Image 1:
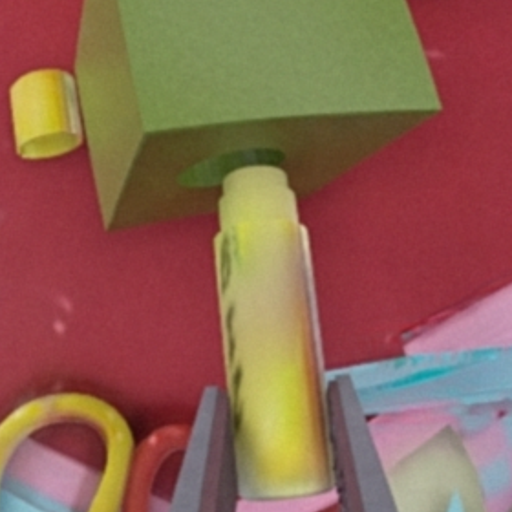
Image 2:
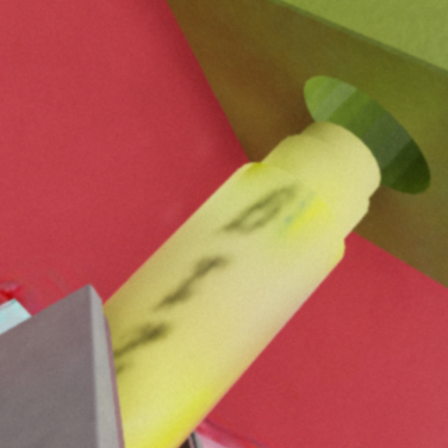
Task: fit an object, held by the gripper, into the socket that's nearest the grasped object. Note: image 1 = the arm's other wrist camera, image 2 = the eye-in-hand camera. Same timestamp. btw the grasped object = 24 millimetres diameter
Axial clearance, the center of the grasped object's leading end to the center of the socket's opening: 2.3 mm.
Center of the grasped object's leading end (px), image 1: (254, 180)
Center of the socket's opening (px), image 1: (231, 168)
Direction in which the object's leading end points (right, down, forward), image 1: [-0.11, -0.99, 0.13]
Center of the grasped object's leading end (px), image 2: (340, 159)
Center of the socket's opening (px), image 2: (365, 136)
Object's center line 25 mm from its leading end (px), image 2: (258, 247)
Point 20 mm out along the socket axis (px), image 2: (289, 217)
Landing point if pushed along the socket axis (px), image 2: (348, 150)
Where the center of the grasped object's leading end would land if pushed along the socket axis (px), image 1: (252, 172)
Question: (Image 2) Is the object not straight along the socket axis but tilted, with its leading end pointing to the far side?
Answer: Yes
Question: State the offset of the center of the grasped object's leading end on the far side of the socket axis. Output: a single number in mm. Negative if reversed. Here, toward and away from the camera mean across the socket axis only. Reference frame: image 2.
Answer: 10
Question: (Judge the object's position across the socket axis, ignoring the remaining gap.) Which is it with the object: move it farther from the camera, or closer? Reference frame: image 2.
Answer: Move it closer to the camera, 10 mm.
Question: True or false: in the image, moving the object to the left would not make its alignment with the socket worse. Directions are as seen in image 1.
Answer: True
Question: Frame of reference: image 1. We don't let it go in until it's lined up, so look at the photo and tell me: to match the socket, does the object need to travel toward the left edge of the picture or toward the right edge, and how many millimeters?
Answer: Toward the left edge, 5 mm
